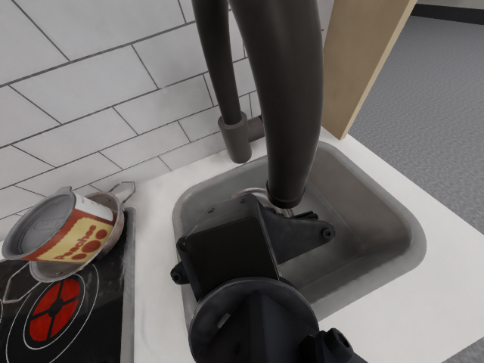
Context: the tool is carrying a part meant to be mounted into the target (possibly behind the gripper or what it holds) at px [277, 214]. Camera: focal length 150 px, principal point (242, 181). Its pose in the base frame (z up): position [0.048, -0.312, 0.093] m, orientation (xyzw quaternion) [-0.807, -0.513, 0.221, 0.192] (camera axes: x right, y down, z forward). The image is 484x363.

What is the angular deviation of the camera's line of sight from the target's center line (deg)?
20 degrees
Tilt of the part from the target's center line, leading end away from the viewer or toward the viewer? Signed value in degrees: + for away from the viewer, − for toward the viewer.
6
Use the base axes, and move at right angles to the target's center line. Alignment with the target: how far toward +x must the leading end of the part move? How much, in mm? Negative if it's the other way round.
-1.6
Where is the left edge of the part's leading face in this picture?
(214, 228)
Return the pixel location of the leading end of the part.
(253, 226)
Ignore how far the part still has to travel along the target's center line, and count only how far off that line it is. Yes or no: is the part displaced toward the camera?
Yes
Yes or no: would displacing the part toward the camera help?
No
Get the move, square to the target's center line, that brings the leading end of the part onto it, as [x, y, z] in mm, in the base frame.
[-1.6, 31.5, 0.0]
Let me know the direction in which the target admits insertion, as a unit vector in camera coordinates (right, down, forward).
[0.16, 0.54, 0.83]
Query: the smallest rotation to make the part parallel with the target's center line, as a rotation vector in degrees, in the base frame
[-7, -4, 0]
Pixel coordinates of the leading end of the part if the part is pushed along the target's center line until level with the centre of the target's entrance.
(253, 227)
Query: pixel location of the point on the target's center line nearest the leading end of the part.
(277, 212)
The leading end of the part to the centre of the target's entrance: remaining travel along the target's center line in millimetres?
Can't tell exactly at this size: probably 0 to 16 mm. A closer look would settle it.
